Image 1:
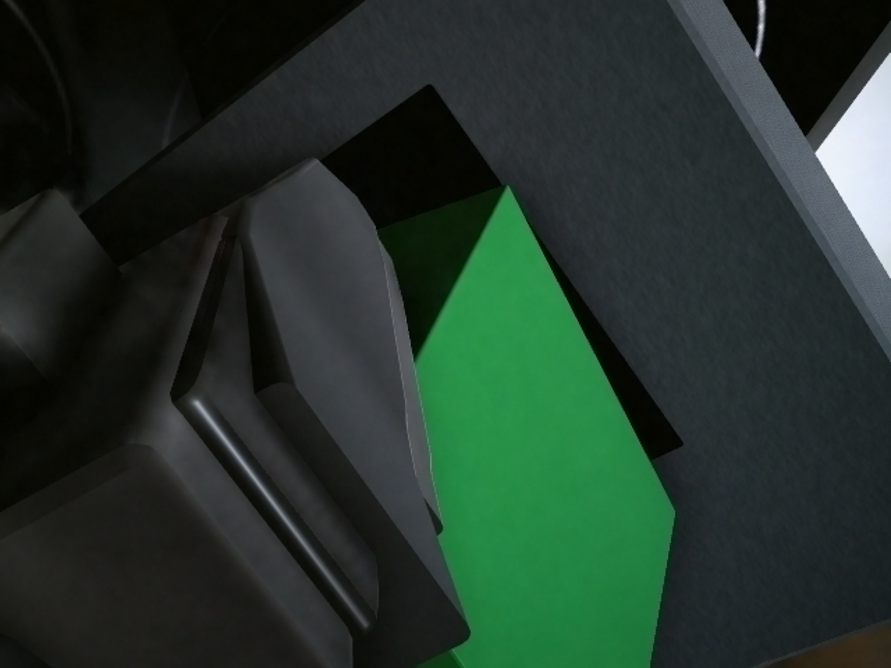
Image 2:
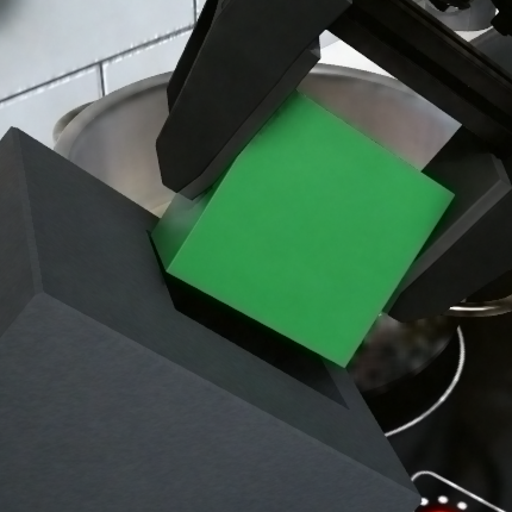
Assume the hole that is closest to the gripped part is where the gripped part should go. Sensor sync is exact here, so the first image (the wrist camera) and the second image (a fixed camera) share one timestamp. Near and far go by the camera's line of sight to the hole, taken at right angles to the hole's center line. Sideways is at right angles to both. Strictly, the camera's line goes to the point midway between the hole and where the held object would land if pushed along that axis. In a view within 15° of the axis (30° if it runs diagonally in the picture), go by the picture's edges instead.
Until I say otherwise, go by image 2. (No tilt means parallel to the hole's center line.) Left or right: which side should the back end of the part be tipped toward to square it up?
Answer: Right

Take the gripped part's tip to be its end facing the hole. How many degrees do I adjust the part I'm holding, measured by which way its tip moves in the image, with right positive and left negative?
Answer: -8°

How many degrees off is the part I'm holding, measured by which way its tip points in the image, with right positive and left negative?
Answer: 8°

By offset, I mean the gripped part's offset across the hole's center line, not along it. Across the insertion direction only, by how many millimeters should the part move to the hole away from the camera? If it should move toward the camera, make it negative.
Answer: +5 mm

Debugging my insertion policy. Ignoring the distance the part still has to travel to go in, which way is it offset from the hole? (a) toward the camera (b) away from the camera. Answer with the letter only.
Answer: a

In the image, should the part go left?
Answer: No

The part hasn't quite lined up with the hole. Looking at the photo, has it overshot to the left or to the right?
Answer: It has overshot to the left.

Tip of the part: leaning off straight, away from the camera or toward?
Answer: Toward

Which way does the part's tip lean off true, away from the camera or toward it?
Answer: Toward
